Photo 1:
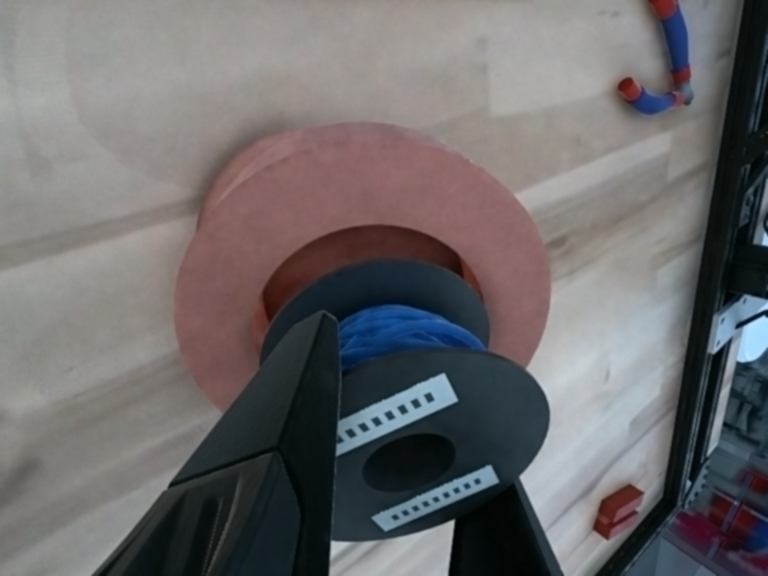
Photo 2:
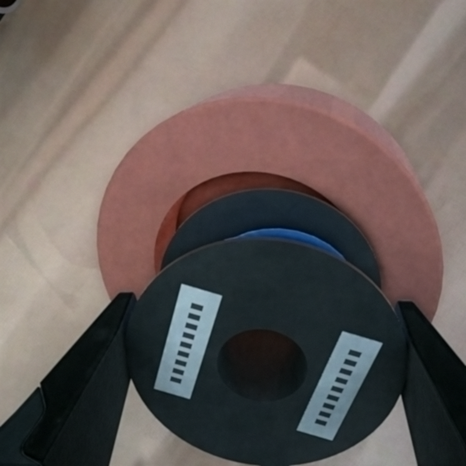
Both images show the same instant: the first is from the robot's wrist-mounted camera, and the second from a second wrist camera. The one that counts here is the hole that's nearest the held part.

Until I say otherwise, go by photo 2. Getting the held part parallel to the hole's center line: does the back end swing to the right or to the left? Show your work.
Leading end at (267, 291)
30 mm back along its center line: (263, 350)
If it were straight, that would be at (249, 349)
The difference has a component of 13.3 px to the right
At about 3.77 px/mm, that's 13.3 / 3.77 = 3.5 mm
Its back end leans asin(3.5 / 30) = 7° that way, so its leading end points to the left
=> Left

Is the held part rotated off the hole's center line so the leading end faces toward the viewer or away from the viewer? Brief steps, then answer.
If it were straight, the held part would be seen about 32° from end-on
It's seen about 31° from end-on
Its back end leans 32 - 31 = 1° toward the viewer, so its leading end points away from the viewer
=> Away

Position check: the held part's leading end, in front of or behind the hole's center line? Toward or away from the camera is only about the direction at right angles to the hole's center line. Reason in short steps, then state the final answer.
Photo 2: leading end at (267, 291), hole at (255, 276)
Photo 1: leading end at (379, 357), hole at (373, 334)
Let g be the gap along the axis, d the offset away from photo 2's camera, and s the offset to the right in photo 2
s ≈ 5.4 mm
In photo 2 it looks 3.4 mm out along the axis: 0.51 g + 0.86 d - 0.03 s = 3.4
In photo 1 it looks 0.6 mm across the axis (right is positive): -0.96 d + 0.28 s = 0.6
Solving: g = 5.4 mm, d = 1.0 mm
=> Behind
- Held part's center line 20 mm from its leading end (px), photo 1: (394, 409)
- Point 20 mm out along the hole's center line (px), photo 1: (380, 376)
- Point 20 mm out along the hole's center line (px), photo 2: (243, 308)
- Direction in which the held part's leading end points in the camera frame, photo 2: [0.11, -0.41, 0.91]
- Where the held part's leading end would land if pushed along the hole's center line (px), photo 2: (270, 283)
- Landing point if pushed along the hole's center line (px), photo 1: (377, 347)
